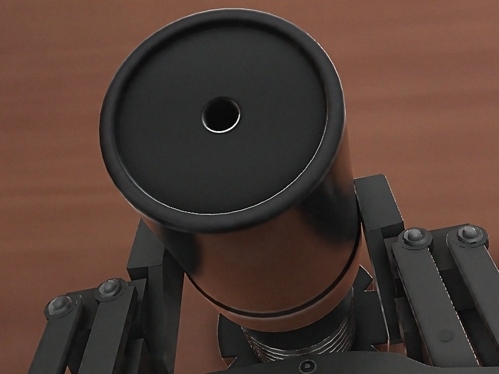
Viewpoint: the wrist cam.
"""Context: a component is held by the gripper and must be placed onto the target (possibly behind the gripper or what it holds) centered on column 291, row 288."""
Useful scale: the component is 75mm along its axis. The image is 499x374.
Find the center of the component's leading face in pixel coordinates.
(275, 244)
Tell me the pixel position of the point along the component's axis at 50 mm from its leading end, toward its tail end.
(243, 169)
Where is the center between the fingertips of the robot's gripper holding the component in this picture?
(267, 223)
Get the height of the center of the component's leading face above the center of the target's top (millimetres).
32 mm
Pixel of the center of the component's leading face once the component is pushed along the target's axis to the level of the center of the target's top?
(290, 291)
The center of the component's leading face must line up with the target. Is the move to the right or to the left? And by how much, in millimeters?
0 mm
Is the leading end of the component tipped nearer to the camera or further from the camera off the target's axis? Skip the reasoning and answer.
Further
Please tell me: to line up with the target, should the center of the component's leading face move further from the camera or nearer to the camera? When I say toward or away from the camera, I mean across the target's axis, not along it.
Further
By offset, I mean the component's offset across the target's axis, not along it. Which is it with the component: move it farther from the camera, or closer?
Move it farther from the camera, 1 mm.
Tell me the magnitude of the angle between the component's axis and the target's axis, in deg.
9°
